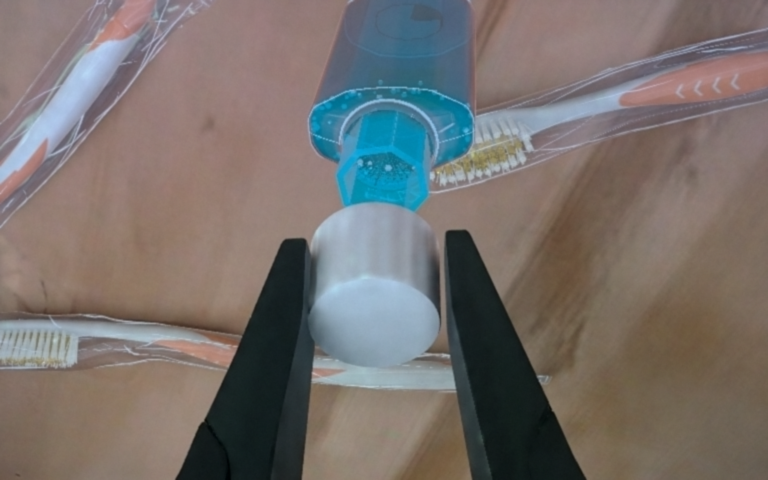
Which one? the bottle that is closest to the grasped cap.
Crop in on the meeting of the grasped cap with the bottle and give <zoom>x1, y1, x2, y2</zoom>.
<zoom>220, 60, 530, 370</zoom>
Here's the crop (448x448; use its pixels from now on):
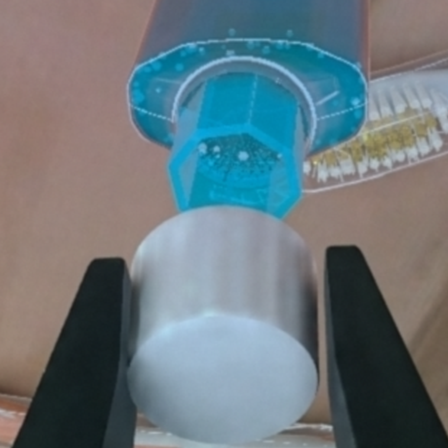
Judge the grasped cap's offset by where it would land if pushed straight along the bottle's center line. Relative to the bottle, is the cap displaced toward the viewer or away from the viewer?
Away from the viewer
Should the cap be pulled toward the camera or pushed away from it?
pulled
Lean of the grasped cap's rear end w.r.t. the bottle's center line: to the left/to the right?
right
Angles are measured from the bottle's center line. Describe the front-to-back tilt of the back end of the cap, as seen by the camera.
Leaning away from the camera
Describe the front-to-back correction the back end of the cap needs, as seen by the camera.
Leaning toward the camera
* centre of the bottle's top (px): (234, 181)
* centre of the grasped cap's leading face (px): (224, 275)
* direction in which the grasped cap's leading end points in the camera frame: [0.00, -0.67, 0.74]
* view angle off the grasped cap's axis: 43 degrees
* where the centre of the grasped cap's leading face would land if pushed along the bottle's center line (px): (234, 210)
